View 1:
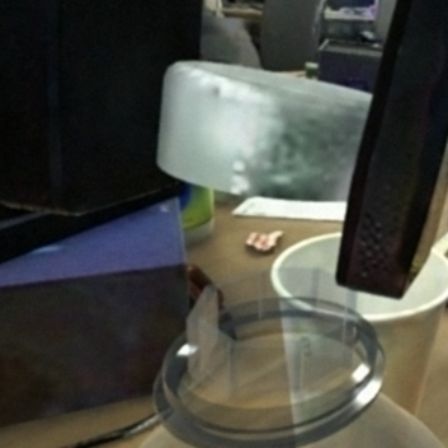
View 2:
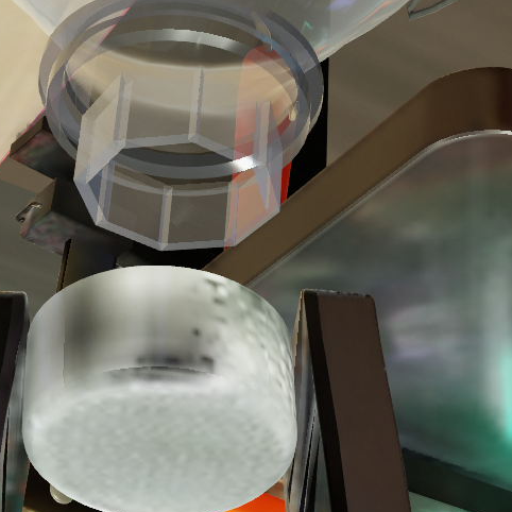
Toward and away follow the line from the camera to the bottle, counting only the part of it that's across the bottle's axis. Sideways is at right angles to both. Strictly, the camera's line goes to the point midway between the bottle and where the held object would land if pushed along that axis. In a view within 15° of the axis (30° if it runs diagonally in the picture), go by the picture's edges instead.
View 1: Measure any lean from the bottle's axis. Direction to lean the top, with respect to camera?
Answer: Toward the camera.

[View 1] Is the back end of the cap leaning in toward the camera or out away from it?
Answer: away

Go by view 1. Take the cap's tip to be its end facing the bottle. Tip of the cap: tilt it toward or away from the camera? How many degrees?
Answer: Away, 5.9°

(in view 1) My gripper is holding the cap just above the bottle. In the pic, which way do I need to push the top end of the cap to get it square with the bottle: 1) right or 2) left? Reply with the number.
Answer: 2
